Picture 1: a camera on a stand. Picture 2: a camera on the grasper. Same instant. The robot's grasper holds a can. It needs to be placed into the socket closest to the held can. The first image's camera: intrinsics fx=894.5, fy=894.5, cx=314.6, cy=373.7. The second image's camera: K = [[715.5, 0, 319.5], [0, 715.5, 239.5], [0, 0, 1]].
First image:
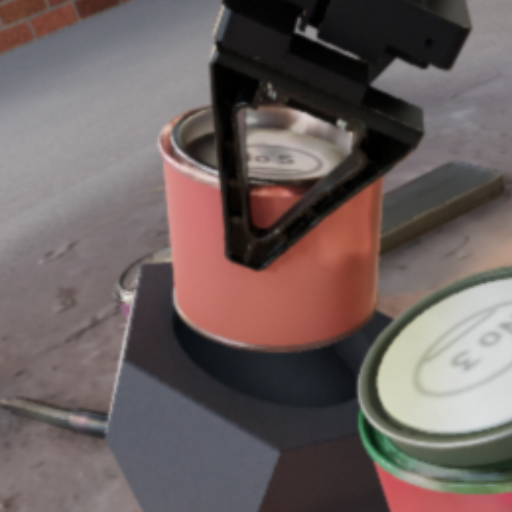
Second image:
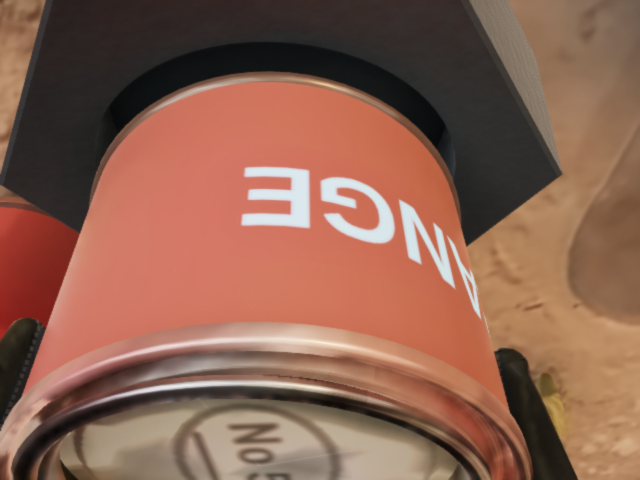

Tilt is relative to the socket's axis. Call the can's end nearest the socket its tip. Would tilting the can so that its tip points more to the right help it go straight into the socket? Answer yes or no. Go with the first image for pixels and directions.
no

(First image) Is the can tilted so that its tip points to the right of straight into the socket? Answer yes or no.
yes

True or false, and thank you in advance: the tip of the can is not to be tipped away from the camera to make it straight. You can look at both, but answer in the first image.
True

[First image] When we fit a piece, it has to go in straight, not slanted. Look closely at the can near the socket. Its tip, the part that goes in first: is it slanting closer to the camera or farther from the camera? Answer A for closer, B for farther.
B
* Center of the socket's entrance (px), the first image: (276, 338)
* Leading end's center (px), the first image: (276, 294)
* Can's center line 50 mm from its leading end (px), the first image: (276, 177)
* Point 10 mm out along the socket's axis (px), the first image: (283, 318)
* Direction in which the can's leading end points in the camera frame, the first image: [-0.03, 0.80, 0.60]
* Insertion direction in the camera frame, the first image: [-0.29, 0.76, 0.58]
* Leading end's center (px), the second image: (277, 236)
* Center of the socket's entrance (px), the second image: (277, 180)
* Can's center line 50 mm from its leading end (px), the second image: (264, 434)
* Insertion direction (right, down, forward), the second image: [0.00, -0.84, 0.54]
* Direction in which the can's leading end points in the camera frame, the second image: [0.00, -0.66, 0.75]
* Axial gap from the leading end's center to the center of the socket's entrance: 19.7 mm
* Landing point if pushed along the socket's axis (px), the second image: (280, 166)
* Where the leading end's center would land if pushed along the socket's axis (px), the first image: (263, 333)

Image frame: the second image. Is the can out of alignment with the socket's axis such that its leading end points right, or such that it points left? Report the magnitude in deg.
Right, 1 degree
